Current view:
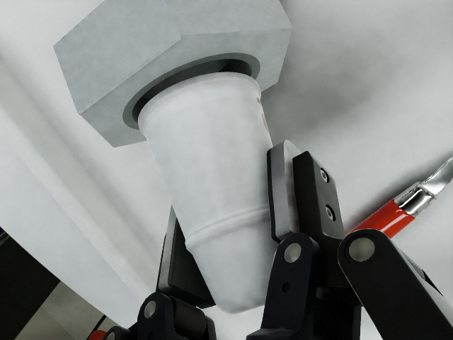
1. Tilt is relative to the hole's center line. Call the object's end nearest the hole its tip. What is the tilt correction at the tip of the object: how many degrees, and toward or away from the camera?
5.9° toward the camera
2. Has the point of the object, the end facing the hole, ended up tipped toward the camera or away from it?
Away from it
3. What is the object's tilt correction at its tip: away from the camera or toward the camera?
The tip needs 5.9° toward the camera.
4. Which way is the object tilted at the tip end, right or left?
Right
